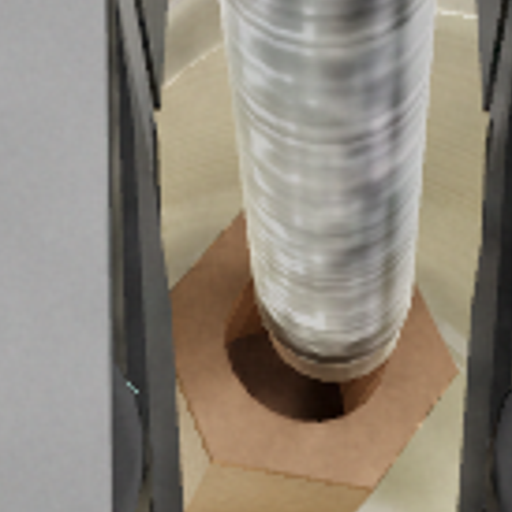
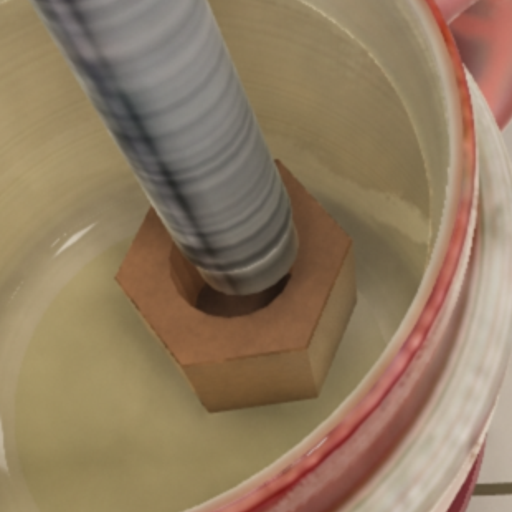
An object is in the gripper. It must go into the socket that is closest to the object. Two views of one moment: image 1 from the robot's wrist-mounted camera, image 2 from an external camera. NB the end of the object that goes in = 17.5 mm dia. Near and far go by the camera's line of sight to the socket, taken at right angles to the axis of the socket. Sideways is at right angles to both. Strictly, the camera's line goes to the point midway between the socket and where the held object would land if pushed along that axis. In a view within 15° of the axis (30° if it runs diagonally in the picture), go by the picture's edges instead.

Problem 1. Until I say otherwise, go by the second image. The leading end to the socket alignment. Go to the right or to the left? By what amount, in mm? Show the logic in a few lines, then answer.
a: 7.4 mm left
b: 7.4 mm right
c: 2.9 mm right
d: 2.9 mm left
Leading end at (250, 256), socket at (231, 257)
Gap along the axis ≈ 2.0 mm
Pushed straight in, it lands at (252, 261)
Its miss has a component of 18.8 px to the right
Scale that way ≈ 6.46 px/mm
Offset = 18.8 / 6.46 = 2.9 mm
Answer: d

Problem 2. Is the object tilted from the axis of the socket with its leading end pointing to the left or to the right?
right

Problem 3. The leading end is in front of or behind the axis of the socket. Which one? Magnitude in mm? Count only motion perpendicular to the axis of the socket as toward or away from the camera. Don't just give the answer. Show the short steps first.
The second image: leading end at (250, 256), socket at (231, 257)
The first image: leading end at (334, 322), socket at (306, 341)
Let g be the gap along the axis, d the offset away from the second image's camera, and s the offset to the right in the second image
s ≈ 2.9 mm
In the second image it looks -0.8 mm out along the axis: 0.43 g + 0.9 d - 0.02 s = -0.8
In the first image it looks 1.7 mm across the axis (right is positive): -1.0 d - 0.04 s = 1.7
Solving: g = 2.1 mm, d = -1.8 mm
Answer: in front, 1.8 mm

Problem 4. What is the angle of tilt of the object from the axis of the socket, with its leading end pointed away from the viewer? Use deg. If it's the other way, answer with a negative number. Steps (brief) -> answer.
If it were straight, the object would be seen about 25° from end-on
It's seen about 37° from end-on
Its back end leans 37 - 25 = 12° away from the viewer, so its leading end points toward the viewer
Answer: -12

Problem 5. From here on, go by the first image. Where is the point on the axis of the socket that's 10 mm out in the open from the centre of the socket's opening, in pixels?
(325, 309)

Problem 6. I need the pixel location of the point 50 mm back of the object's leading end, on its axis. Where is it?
(329, 115)

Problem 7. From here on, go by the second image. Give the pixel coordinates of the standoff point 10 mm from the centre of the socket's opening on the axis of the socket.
(221, 229)

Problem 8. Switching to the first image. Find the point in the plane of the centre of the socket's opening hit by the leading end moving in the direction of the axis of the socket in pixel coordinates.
(330, 328)

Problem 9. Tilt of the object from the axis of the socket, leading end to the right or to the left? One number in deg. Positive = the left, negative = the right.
-12
